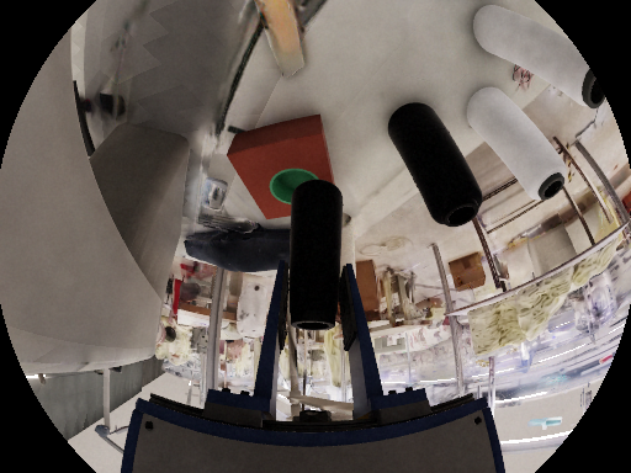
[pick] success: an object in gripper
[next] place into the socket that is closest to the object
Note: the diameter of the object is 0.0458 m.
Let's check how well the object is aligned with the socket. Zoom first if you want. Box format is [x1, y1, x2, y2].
[190, 120, 430, 360]
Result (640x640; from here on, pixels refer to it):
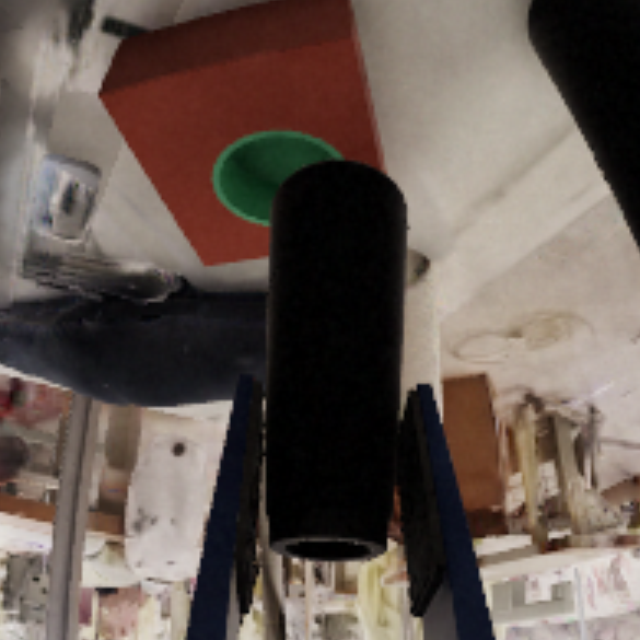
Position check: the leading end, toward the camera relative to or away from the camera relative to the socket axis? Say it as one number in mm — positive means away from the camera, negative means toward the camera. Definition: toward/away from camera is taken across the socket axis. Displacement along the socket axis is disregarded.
-10.5
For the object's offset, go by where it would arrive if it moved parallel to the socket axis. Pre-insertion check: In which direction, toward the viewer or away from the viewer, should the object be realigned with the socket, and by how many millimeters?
Away from the viewer, 10.5 mm
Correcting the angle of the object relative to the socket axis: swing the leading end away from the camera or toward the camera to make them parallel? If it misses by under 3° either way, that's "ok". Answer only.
Toward
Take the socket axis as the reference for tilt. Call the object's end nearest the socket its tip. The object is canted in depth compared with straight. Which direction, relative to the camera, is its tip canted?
Away from the camera
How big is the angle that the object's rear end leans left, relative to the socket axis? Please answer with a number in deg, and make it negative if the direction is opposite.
3
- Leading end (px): (339, 205)
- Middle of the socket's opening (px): (282, 182)
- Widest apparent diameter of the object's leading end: 127 px
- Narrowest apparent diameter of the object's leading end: 92 px
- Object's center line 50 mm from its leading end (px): (335, 327)
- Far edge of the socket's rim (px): (283, 223)
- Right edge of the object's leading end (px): (403, 209)
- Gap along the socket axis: 20.9 mm
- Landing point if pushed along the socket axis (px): (338, 163)
